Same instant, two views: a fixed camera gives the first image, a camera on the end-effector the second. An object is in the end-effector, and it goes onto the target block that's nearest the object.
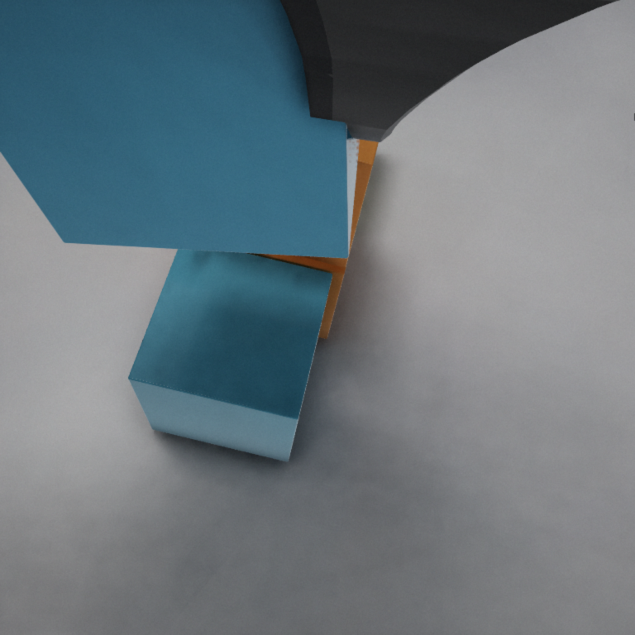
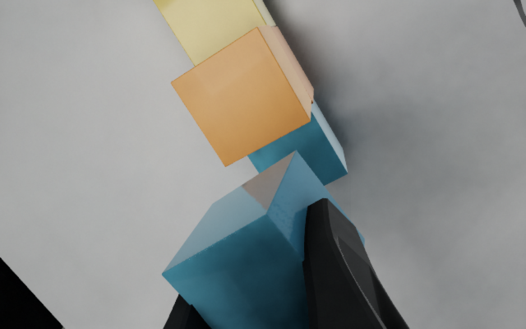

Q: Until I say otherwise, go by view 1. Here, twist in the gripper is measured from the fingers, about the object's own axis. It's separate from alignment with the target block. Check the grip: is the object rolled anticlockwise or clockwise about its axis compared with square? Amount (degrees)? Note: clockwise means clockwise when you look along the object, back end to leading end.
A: anticlockwise, 6 deg
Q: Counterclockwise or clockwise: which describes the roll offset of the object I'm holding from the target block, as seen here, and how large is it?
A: Counterclockwise, 6°.
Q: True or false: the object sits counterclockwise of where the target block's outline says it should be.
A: True.
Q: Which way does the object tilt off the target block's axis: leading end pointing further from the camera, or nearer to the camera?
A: nearer
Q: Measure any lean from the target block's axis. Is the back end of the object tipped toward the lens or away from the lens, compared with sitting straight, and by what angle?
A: Away from the lens, 3°
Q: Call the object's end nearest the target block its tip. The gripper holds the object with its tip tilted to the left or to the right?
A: The tip is tilted to the right.
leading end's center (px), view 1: (227, 143)
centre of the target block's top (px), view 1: (236, 322)
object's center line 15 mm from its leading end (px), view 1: (206, 60)
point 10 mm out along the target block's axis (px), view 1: (235, 303)
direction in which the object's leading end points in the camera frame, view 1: [0.05, 0.48, 0.87]
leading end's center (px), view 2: (285, 220)
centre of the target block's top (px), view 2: (294, 160)
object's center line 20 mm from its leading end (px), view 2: (273, 255)
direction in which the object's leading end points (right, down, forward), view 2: [0.25, -0.42, 0.87]
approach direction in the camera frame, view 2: [0.13, -0.35, 0.93]
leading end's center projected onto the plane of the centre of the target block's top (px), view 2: (294, 160)
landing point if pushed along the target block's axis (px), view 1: (235, 323)
